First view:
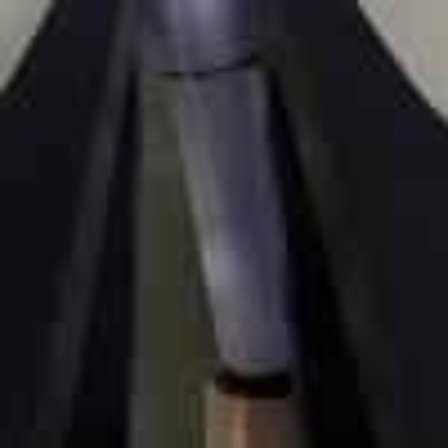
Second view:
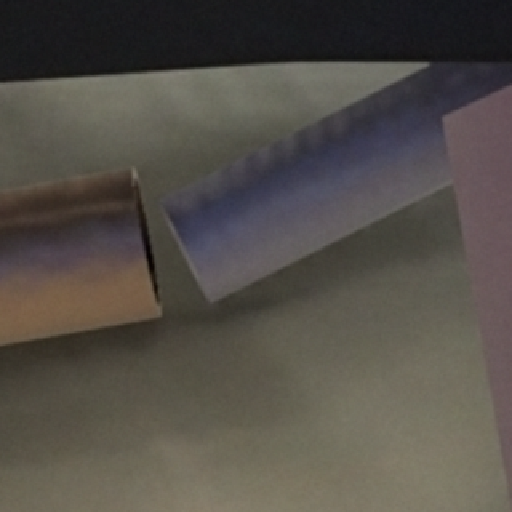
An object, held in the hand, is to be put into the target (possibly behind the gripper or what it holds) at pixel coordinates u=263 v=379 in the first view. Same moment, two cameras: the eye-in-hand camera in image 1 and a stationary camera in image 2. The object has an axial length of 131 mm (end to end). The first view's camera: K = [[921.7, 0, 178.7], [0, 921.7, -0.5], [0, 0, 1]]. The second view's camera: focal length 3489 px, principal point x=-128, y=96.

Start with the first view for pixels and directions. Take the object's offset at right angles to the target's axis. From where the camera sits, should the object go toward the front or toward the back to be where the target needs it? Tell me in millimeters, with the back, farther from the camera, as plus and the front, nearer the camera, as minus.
-1.6 mm
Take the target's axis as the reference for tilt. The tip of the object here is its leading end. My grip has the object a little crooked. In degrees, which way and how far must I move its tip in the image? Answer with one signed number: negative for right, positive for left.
10°
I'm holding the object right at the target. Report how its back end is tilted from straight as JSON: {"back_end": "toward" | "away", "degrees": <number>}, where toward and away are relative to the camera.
{"back_end": "toward", "degrees": 13}
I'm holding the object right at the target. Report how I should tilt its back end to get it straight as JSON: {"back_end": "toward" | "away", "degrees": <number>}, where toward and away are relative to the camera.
{"back_end": "away", "degrees": 13}
